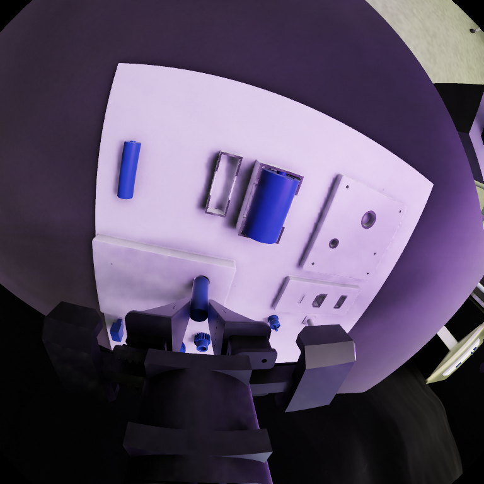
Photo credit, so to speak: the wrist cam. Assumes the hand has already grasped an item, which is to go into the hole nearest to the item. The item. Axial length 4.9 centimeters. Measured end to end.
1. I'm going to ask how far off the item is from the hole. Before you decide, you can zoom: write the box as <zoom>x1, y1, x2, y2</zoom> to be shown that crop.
<zoom>160, 230, 260, 330</zoom>
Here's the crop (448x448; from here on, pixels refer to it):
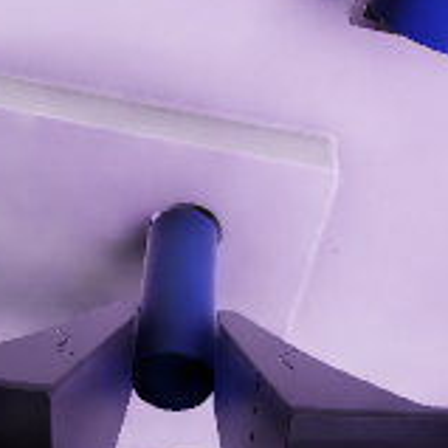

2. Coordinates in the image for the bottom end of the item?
[183, 235]

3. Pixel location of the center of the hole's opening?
[184, 233]

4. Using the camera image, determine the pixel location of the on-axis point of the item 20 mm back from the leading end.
[179, 289]

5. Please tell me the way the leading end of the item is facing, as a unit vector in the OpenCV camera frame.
[-0.12, -0.41, 0.90]

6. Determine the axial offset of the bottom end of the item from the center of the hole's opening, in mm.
1.7 mm

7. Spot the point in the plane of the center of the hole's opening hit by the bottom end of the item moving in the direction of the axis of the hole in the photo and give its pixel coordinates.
[183, 231]

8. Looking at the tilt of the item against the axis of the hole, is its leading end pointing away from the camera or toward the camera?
Away

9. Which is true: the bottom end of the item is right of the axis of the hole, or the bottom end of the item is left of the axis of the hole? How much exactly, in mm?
Left, 0.4 mm

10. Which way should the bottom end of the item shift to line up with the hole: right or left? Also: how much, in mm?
Right, 0.4 mm

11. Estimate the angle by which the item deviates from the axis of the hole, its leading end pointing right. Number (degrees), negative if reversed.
1
